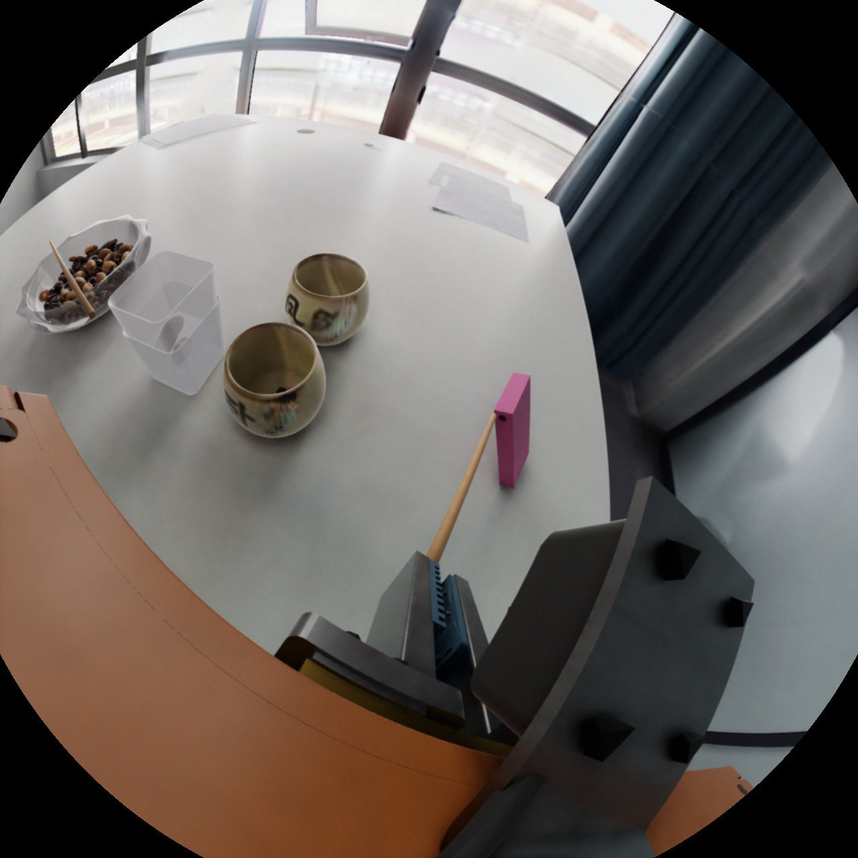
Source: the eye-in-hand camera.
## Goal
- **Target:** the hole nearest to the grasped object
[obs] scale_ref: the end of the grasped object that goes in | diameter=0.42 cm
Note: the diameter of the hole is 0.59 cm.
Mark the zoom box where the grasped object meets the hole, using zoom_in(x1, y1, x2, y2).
zoom_in(440, 380, 540, 480)
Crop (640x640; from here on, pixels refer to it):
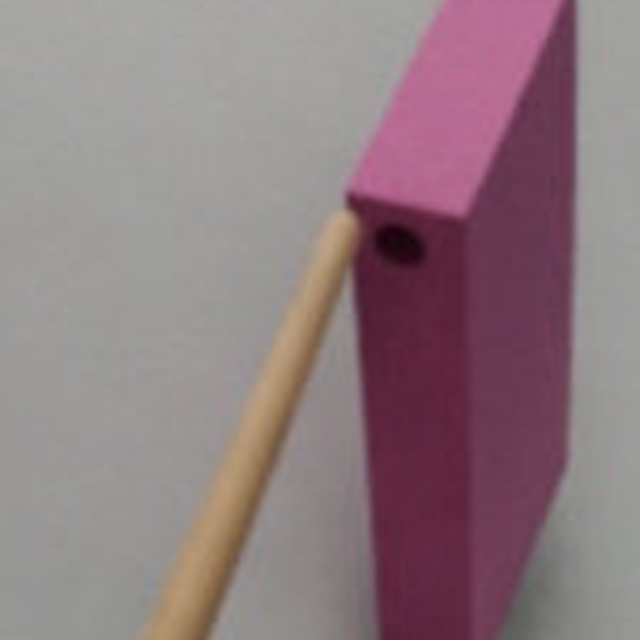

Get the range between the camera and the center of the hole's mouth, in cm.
22.6 cm

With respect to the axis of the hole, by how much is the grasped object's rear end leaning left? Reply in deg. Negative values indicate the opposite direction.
-3.4

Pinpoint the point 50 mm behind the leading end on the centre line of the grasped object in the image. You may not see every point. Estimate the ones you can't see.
(224, 523)

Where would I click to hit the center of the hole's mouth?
(399, 245)

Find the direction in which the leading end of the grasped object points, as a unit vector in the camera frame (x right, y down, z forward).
[0.36, -0.54, 0.76]

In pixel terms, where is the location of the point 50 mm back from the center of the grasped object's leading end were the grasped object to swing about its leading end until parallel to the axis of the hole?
(146, 600)

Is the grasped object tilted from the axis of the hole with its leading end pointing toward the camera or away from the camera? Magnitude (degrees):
Away, 16.4°

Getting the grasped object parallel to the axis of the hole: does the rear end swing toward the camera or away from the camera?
Away

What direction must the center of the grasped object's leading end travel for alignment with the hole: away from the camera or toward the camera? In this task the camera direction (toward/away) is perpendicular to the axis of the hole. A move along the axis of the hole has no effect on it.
Away

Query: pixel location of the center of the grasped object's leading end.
(346, 220)

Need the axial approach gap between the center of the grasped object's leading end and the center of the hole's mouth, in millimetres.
4.6 mm

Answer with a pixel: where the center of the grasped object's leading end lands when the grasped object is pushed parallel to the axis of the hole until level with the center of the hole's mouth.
(362, 191)

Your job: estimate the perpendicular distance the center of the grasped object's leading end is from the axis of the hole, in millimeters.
7.8 mm
